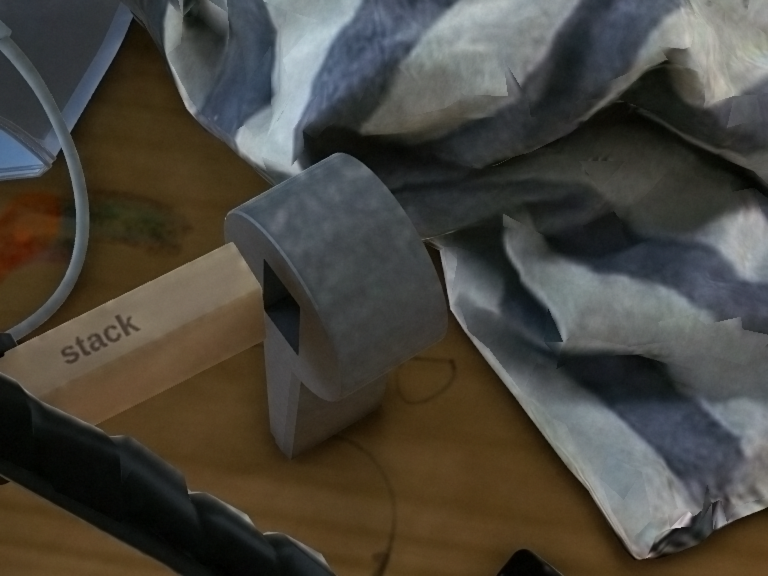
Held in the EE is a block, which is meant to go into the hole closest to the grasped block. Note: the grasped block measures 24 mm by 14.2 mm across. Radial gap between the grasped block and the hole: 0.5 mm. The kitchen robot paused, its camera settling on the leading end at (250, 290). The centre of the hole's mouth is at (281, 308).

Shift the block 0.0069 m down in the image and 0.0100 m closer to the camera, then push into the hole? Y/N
No. That move goes the wrong way. Swing the block's back end 3° down in the image and 4° closer to the camera, pivoting on its leading end. Turn it 2° clockwise, as seen from its back end. Shift the block 0.0069 m down in the image and 0.0100 m farther from the camera. Then guide it straight in.

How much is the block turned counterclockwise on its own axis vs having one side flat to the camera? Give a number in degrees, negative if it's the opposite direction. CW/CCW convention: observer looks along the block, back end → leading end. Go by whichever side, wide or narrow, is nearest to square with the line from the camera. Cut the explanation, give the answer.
27

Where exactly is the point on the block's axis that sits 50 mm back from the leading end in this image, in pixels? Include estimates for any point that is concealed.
(50, 389)

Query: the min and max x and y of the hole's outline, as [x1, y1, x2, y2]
[263, 257, 300, 356]

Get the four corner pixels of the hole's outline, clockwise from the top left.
(263, 257), (300, 306), (298, 356), (263, 309)

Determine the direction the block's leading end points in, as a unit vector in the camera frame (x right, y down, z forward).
[0.87, -0.44, 0.24]

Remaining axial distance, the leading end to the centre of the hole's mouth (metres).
0.0069 m

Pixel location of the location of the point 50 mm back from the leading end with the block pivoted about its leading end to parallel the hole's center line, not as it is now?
(57, 399)

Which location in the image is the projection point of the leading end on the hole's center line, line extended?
(256, 322)

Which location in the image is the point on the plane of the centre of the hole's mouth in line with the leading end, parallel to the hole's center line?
(276, 275)

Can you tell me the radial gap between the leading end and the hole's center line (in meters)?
0.0122 m

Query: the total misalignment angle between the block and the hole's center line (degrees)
5°
